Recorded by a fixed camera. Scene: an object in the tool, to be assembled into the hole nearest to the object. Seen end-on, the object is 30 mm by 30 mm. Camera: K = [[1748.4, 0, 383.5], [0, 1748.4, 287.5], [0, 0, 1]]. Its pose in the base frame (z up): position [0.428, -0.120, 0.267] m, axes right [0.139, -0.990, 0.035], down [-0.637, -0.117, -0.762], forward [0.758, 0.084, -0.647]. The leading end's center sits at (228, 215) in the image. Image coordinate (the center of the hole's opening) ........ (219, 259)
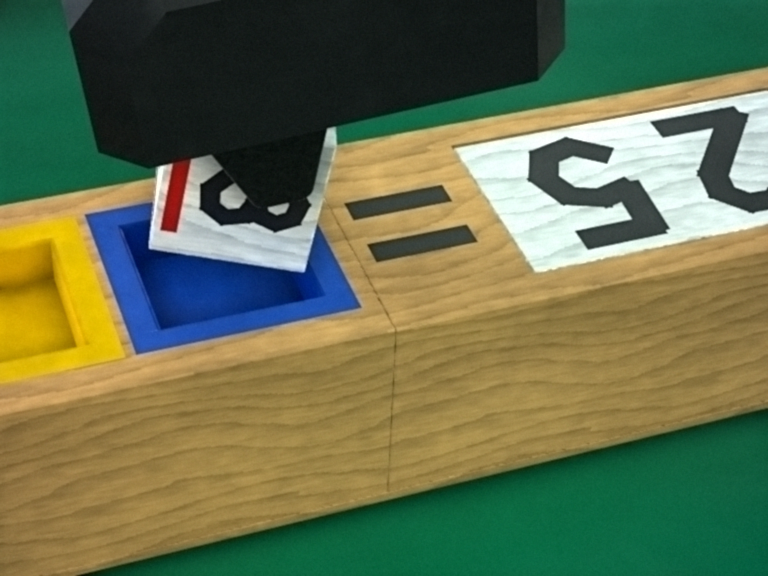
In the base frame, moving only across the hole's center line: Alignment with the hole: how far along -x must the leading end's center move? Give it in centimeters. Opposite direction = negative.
+0.71
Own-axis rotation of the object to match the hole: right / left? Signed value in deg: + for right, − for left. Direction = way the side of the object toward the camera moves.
+18
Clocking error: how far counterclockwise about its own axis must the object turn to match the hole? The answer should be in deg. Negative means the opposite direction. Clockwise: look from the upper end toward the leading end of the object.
+18
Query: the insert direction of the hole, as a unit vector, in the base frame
[0.00, 0.00, -1.00]
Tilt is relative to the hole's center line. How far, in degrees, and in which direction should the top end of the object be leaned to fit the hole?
11° to the left
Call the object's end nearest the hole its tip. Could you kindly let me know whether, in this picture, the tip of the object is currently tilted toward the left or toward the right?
The tip is tilted toward the left.
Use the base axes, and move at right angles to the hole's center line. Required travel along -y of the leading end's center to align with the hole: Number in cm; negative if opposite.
-0.05
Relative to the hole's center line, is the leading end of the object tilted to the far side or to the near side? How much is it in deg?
Near side, 1°
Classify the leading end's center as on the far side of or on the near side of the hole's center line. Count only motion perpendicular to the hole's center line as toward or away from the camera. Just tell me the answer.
Far side
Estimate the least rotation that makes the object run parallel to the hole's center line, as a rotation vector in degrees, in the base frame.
[-11, -3, 0]
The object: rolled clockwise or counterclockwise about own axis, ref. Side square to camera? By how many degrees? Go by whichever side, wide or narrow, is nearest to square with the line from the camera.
Counterclockwise, 6°
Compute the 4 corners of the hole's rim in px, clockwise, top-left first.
(119, 226), (273, 197), (323, 294), (159, 328)
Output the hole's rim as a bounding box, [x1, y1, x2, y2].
[119, 197, 323, 328]
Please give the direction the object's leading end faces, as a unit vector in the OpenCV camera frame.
[-0.23, 0.76, 0.60]
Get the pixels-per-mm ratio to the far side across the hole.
3.2
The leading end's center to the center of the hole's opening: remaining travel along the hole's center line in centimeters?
0.57 cm
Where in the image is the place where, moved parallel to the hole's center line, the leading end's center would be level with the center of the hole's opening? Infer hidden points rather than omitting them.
(229, 237)
